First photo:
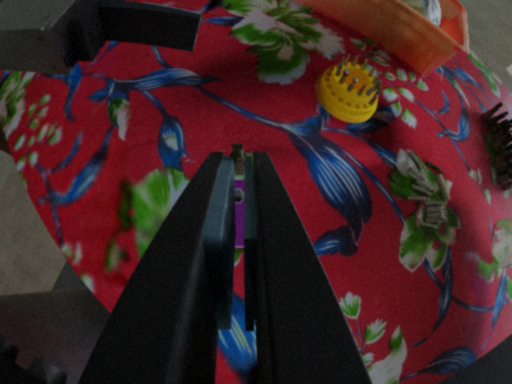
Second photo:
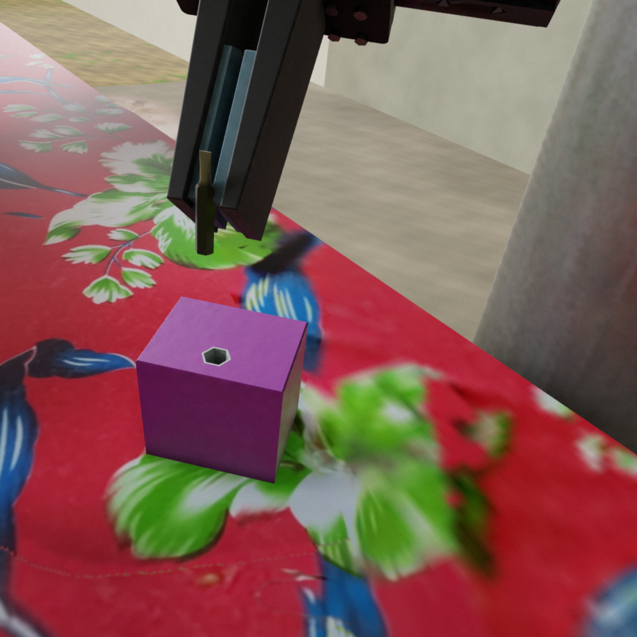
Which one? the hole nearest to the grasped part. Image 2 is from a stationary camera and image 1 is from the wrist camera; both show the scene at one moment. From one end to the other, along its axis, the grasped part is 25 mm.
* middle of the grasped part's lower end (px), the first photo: (239, 170)
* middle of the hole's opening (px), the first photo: (236, 195)
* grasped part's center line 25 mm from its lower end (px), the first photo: (237, 143)
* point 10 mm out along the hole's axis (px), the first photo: (235, 190)
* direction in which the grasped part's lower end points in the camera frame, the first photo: [-0.04, 0.17, 0.98]
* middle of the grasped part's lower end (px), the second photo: (204, 252)
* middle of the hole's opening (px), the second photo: (216, 356)
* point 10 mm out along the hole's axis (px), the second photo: (216, 328)
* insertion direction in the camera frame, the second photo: [-0.11, 0.79, 0.60]
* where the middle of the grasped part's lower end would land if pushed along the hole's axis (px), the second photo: (206, 356)
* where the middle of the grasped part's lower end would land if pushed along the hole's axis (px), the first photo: (241, 193)
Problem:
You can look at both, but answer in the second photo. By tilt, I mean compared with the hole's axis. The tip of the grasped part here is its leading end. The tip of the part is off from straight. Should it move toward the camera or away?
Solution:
away
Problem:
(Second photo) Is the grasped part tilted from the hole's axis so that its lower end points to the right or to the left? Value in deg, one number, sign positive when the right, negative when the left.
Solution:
-1
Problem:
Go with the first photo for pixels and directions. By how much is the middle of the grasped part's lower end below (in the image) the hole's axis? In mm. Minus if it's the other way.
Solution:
-1.0
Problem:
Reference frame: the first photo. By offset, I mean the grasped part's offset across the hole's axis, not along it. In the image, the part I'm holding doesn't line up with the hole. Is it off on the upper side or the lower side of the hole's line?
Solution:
upper
